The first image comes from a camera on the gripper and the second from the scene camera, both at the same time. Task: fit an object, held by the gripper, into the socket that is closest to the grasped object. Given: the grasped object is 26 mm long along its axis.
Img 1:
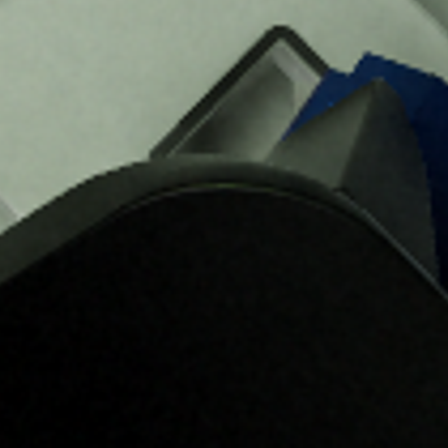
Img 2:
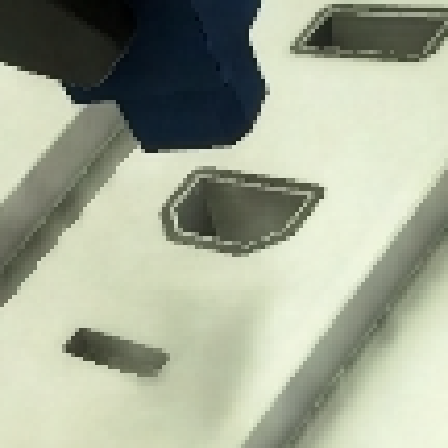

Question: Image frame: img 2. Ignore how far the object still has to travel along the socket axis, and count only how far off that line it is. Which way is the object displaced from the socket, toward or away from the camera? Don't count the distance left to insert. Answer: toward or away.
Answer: toward
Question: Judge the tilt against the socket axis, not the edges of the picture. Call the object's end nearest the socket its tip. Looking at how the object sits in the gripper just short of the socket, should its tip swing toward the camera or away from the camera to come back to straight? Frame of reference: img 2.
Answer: Its tip should swing 6° toward the camera.
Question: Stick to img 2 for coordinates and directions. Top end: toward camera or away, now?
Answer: toward
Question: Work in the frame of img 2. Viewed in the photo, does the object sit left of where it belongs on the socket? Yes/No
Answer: Yes
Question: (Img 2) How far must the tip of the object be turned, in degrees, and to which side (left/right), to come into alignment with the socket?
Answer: 8 degrees, left
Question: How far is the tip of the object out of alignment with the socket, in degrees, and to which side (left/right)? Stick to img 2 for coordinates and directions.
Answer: 8 degrees, right
